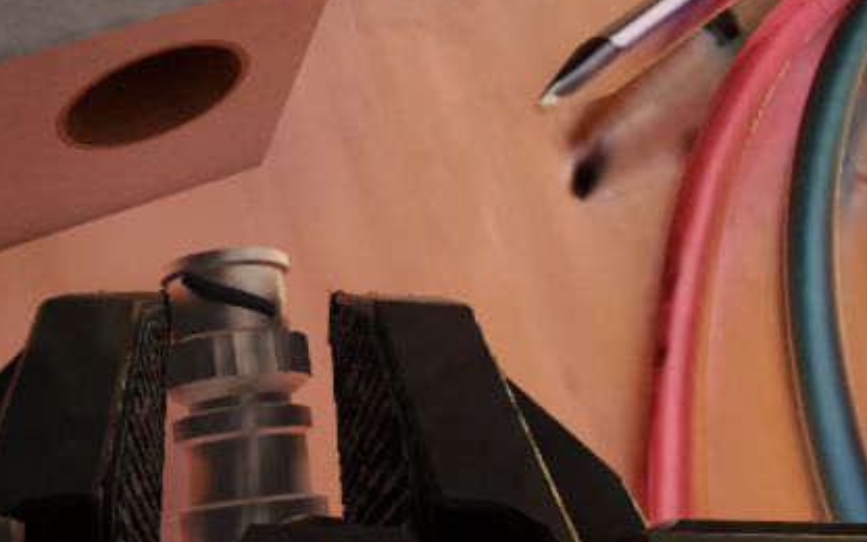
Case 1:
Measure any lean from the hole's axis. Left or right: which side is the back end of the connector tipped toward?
Left
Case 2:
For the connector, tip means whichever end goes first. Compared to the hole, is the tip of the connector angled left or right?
Right.
